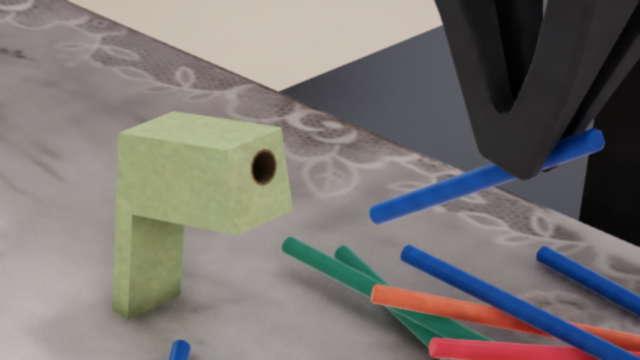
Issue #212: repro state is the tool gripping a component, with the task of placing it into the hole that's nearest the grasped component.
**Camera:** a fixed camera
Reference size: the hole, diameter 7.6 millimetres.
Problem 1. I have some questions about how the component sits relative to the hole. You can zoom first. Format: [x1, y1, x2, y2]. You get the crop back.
[160, 0, 490, 330]
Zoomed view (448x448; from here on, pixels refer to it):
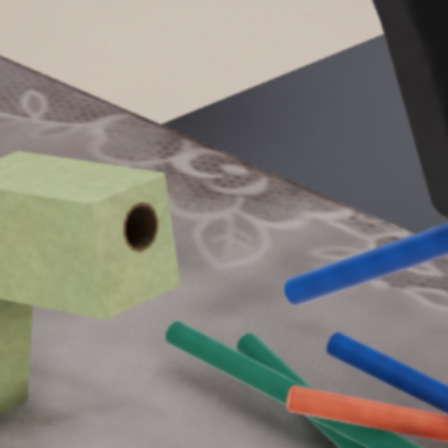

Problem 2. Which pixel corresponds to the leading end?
[294, 291]

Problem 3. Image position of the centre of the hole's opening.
[140, 227]

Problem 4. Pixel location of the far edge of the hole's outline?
[155, 229]

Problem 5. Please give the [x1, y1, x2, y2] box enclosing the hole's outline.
[125, 205, 156, 248]

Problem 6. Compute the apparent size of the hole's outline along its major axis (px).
43 px

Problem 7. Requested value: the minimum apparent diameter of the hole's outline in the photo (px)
30 px

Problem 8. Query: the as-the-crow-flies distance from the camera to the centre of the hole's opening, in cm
52.4 cm

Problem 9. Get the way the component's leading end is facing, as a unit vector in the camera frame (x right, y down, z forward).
[-0.57, 0.22, 0.79]

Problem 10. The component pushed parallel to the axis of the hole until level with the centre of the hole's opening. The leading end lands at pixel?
[162, 268]

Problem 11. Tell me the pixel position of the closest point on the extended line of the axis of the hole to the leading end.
[273, 249]

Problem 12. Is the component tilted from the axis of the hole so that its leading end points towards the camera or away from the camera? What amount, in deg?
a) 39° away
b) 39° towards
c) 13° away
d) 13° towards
c

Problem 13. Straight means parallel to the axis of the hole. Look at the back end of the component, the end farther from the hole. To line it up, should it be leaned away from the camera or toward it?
Away

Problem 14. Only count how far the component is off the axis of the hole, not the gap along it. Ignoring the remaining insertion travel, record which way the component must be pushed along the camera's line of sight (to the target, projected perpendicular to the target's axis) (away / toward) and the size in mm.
Toward, 7.0 mm

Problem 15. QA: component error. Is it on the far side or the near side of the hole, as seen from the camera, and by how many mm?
Far side, 7.0 mm

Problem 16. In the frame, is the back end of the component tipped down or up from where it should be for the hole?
up

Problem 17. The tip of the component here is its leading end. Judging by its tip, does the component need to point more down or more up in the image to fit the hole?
up
